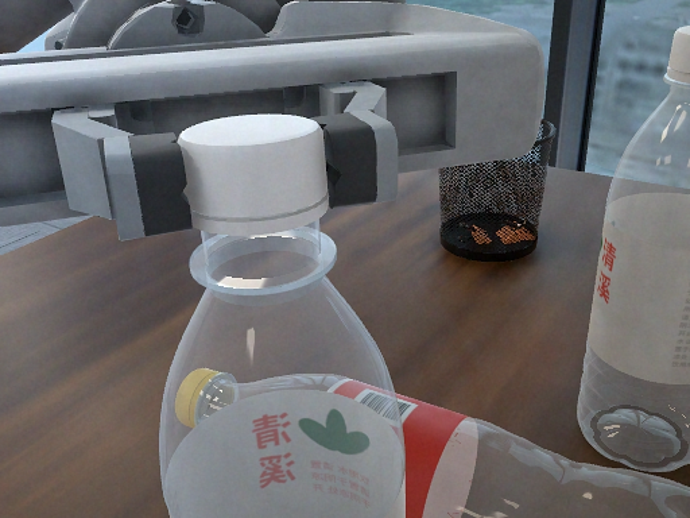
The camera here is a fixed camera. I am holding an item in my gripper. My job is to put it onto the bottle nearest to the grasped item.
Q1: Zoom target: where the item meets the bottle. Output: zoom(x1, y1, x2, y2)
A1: zoom(160, 120, 400, 360)
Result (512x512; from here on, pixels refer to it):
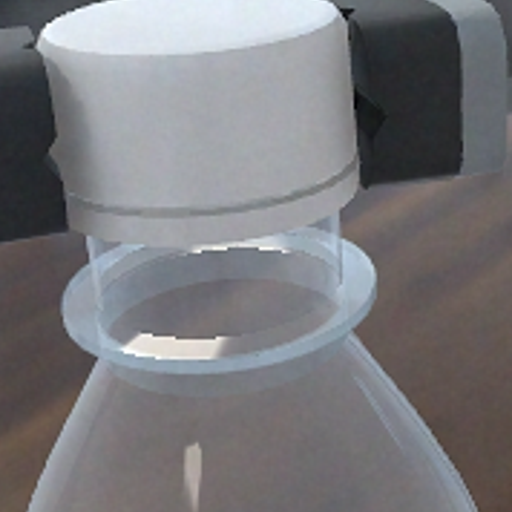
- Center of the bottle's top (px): [219, 278]
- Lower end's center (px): [208, 193]
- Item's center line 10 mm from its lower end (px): [199, 98]
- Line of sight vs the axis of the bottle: 64°
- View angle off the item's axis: 72°
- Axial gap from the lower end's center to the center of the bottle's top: 9.9 mm
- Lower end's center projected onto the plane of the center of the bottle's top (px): [217, 278]
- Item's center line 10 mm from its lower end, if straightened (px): [199, 100]

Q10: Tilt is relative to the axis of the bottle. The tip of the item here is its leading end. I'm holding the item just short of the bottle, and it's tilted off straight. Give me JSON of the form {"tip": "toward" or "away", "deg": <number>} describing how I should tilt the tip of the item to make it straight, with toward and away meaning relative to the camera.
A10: {"tip": "away", "deg": 4}

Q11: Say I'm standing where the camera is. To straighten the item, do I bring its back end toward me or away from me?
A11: Toward

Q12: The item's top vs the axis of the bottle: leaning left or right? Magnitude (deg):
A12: 0°
